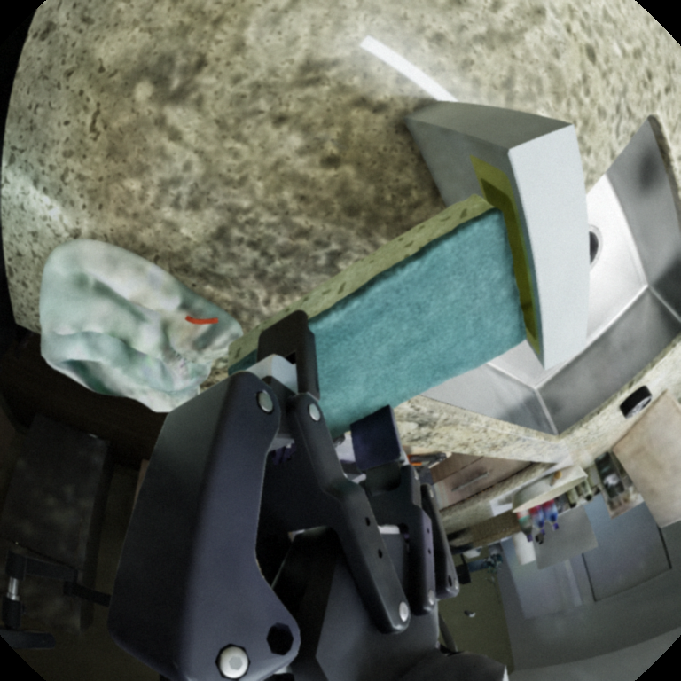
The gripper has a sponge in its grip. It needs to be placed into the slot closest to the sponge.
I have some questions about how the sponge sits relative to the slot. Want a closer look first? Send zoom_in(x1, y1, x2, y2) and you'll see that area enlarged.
zoom_in(301, 90, 681, 470)
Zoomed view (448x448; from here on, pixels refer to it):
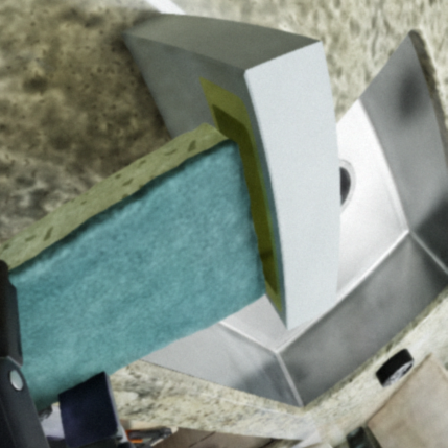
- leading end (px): x=245, y=214
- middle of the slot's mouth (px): x=251, y=208
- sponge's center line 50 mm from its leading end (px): x=124, y=283
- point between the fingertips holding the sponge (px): x=36, y=321
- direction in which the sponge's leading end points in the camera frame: [0.84, -0.48, -0.27]
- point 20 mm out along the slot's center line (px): x=202, y=233
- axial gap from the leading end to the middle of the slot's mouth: 2.0 mm
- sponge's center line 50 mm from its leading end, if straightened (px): x=121, y=276
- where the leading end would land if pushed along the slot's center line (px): x=250, y=212
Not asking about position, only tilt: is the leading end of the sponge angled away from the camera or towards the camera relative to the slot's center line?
away
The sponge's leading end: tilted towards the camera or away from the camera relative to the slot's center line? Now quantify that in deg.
away, 2°
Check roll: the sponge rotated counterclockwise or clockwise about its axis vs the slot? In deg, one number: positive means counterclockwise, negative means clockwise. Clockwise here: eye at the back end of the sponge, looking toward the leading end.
0
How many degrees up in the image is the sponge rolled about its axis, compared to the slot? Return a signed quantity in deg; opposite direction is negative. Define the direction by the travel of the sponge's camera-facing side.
0
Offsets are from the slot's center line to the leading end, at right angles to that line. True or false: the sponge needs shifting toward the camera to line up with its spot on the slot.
True
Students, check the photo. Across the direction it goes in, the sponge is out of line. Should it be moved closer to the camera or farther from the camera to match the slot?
Closer
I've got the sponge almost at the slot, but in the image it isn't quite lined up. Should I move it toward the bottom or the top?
top
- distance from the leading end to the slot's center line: 3.3 mm
